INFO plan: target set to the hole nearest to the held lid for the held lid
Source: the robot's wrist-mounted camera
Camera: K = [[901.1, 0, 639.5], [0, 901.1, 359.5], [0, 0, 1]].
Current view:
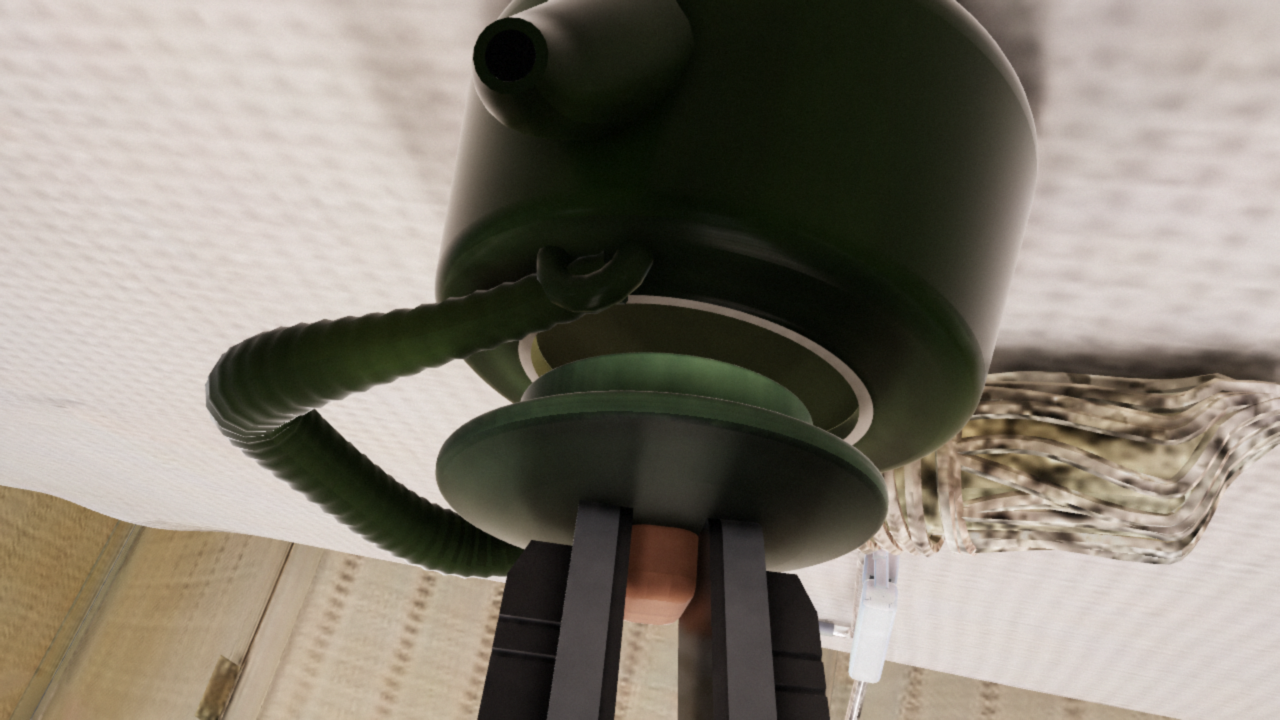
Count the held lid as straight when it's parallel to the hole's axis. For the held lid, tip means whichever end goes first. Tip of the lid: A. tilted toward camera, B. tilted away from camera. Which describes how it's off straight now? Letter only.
B
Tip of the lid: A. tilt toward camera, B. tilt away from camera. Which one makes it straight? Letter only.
A
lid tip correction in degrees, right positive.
8
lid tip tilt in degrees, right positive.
-8
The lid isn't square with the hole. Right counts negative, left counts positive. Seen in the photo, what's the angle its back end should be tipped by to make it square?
8°
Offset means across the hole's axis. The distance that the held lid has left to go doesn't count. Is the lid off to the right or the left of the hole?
It's off to the left.
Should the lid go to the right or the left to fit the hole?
It should go to the right.
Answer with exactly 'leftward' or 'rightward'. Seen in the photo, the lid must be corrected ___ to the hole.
rightward
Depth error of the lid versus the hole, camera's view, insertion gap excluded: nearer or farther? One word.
nearer
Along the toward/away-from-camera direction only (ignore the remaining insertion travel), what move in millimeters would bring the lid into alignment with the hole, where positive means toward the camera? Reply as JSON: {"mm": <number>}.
{"mm": -9.8}
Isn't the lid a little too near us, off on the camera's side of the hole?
Yes
